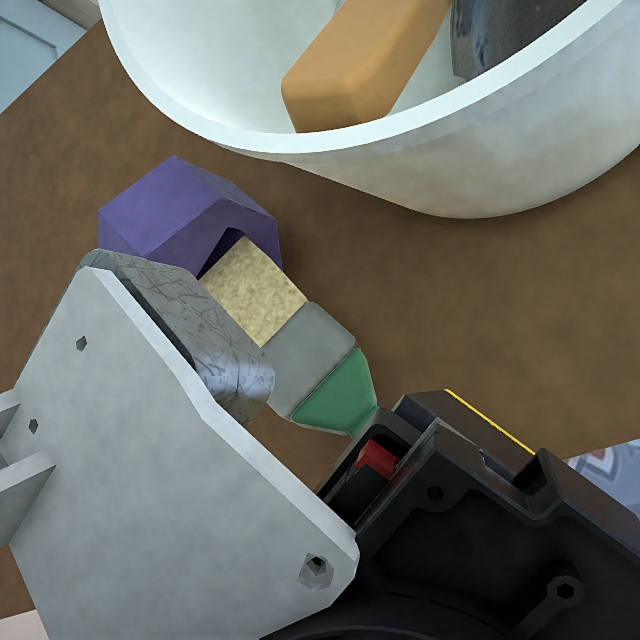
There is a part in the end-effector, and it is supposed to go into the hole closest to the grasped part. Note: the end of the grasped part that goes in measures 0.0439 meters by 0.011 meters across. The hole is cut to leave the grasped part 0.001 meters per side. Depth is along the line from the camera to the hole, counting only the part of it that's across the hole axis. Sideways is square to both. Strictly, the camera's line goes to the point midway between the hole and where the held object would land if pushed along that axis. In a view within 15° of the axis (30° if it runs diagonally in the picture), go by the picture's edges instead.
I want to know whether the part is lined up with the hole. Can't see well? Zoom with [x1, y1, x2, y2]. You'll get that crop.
[130, 140, 450, 460]
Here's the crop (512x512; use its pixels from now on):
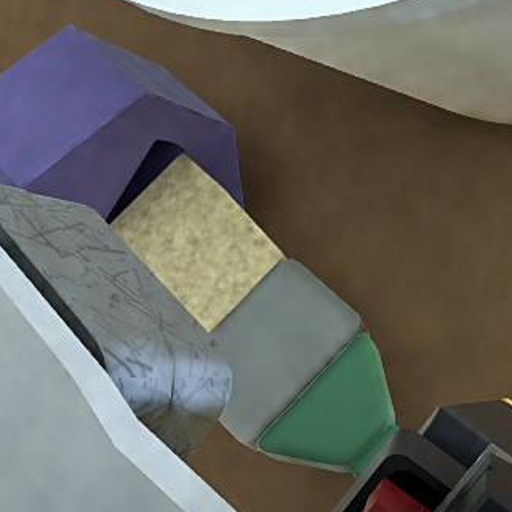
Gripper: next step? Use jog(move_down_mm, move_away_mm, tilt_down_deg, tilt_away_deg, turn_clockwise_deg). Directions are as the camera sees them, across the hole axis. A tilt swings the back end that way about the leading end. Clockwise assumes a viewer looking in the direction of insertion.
jog(0.0, 0.6, 1, 0, -21)
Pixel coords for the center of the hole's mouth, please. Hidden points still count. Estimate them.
(128, 213)
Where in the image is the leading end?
(128, 213)
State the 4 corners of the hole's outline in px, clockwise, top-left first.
(157, 137), (187, 148), (101, 283), (68, 278)
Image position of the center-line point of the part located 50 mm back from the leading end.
(247, 328)
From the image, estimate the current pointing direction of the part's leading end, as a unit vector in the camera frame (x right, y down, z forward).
[-0.67, -0.59, 0.45]
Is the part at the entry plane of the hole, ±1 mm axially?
Yes
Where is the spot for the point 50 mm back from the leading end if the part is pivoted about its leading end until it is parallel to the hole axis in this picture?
(245, 330)
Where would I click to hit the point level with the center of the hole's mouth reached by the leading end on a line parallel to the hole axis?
(127, 212)
